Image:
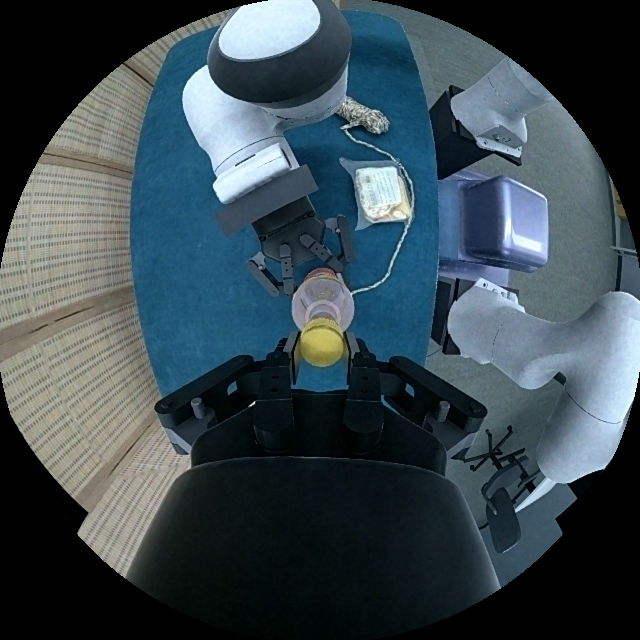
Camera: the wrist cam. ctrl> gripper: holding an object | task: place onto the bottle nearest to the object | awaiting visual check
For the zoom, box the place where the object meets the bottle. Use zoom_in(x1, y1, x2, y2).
zoom_in(270, 270, 370, 370)
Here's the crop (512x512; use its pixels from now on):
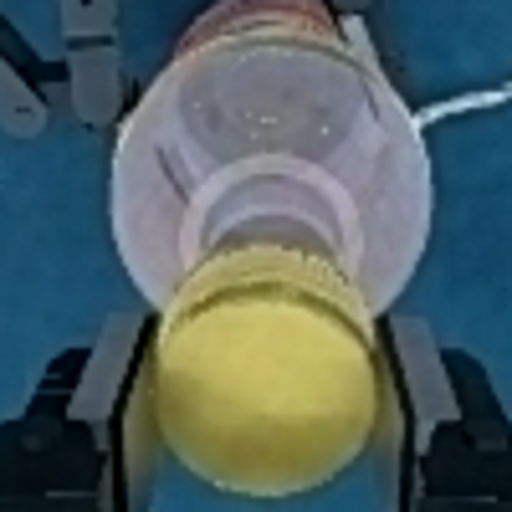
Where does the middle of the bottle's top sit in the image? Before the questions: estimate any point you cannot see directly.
(271, 279)
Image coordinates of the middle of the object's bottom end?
(266, 340)
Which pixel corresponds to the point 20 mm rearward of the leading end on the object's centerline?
(265, 397)
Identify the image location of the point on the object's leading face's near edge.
(269, 239)
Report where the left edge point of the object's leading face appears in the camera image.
(161, 337)
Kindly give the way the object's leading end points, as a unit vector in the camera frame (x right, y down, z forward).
[0.01, -0.30, 0.95]
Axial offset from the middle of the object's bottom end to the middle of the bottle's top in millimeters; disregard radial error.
Unclear at this size: roughly 7 to 26 mm. A closer look would settle it.
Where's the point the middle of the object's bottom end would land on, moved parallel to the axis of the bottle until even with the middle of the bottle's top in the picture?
(268, 292)
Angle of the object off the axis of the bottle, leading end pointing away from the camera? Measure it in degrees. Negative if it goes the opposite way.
0
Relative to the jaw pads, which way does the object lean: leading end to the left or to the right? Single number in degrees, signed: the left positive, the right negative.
0
